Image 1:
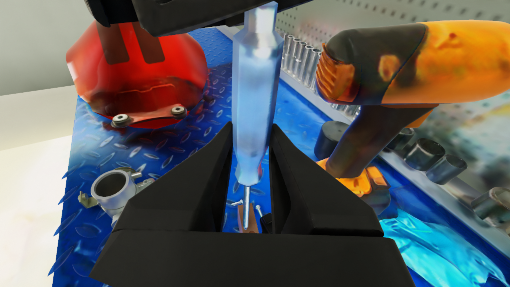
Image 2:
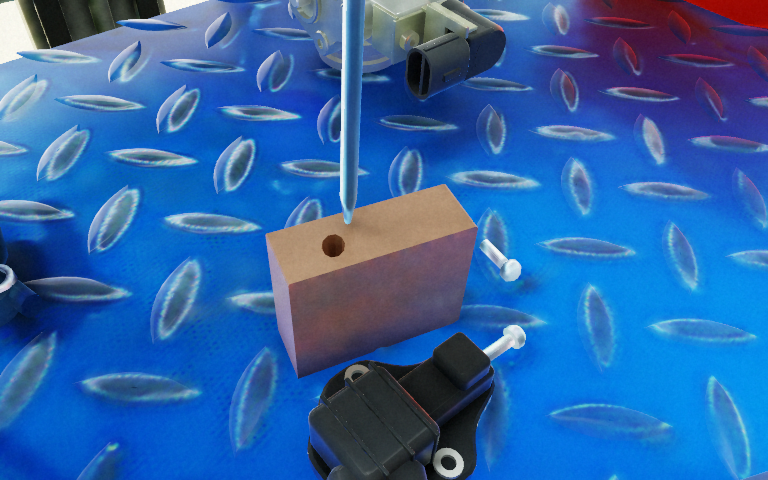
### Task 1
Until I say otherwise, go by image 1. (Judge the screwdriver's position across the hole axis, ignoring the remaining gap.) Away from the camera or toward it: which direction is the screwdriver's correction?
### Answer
Toward the camera.

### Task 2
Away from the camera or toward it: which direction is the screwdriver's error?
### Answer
Away from the camera.

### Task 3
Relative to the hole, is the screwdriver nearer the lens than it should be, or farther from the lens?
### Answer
Farther

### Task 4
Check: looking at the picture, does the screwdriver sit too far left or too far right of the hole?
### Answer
Too far left
